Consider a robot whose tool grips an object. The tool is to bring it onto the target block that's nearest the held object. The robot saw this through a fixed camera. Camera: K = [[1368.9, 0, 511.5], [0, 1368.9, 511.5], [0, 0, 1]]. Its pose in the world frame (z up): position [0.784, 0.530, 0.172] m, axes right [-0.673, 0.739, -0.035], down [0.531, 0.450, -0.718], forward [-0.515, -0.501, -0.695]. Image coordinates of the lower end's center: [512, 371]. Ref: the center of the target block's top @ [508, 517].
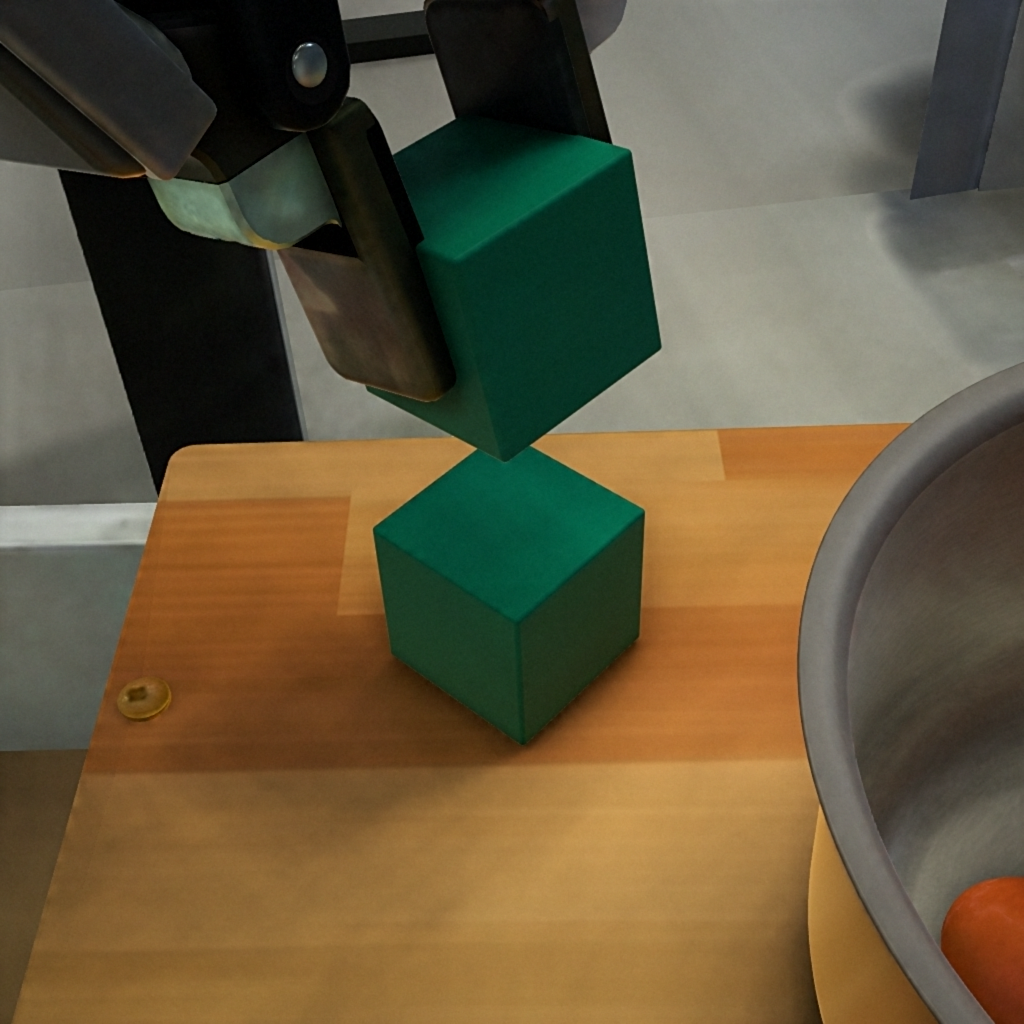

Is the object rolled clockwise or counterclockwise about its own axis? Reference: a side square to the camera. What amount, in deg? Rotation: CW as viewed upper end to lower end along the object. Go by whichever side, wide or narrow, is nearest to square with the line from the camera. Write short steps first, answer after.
Across its lower end, its midline runs from [432, 427] to [587, 319]
Square to the camera, that would run from [407, 397] to [617, 345]
So it's rolled about 35° counterclockwise
Final answer: 35 degrees counterclockwise

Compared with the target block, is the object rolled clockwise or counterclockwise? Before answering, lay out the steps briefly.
Across its lower end, its midline runs from [432, 427] to [587, 319]
Matched to the target block, that would run from [437, 430] to [581, 317]
So it's rolled about 5° clockwise
Final answer: clockwise

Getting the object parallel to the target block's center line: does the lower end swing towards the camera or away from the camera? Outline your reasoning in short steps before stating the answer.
If it were straight, the object would be seen about 52° from end-on
It's seen about 57° from end-on
Its upper end leans 57 - 52 = 5° away from the camera, so its lower end points towards the camera
Final answer: away

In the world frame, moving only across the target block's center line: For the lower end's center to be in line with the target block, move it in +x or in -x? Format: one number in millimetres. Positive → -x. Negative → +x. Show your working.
Move right ≈ -1.6 mm, along [-0.70, 0.72, 0.00]
Move away from the camera ≈ -0.4 mm, along [-0.72, -0.70, 0.00]
x: -1.6 × -0.7 + -0.4 × -0.72 = 1.4 mm
Final answer: -1.4

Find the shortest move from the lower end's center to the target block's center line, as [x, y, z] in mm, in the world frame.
[1.4, -0.8, 0.0]

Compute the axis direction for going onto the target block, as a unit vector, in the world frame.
[0.00, 0.00, -1.00]

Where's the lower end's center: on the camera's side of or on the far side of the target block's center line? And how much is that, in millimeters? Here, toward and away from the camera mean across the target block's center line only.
0.4 mm to the far side

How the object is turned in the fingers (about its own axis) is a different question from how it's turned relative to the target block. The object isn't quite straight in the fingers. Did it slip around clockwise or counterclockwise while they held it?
It slipped around clockwise, 5 degrees.

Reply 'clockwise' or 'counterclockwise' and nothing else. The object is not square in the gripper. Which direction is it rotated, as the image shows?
clockwise

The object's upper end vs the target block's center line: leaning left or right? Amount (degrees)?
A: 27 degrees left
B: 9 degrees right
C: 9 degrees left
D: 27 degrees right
C

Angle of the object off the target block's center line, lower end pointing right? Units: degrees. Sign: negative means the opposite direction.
9

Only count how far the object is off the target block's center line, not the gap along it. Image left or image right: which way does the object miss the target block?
Image right

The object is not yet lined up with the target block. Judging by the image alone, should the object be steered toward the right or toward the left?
Toward the left

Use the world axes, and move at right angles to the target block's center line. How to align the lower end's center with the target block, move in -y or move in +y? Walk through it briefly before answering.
Move right ≈ -1.6 mm, along [-0.70, 0.72, 0.00]
Move away from the camera ≈ -0.4 mm, along [-0.72, -0.70, 0.00]
y: -1.6 × 0.72 + -0.4 × -0.7 = -0.9 mm
Final answer: -y

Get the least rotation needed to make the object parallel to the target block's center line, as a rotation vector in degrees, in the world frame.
[-10, -3, 0]

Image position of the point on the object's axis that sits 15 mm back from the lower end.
[489, 276]

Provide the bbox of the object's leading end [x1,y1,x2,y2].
[365, 291, 664, 466]

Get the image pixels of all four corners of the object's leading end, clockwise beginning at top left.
[365, 392], [518, 291], [664, 349], [505, 466]

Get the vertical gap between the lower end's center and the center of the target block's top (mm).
27.1

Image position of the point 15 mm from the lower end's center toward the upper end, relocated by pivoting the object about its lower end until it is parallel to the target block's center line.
[508, 279]

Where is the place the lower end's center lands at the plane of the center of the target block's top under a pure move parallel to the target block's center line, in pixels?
[518, 515]

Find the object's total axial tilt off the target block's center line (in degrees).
10
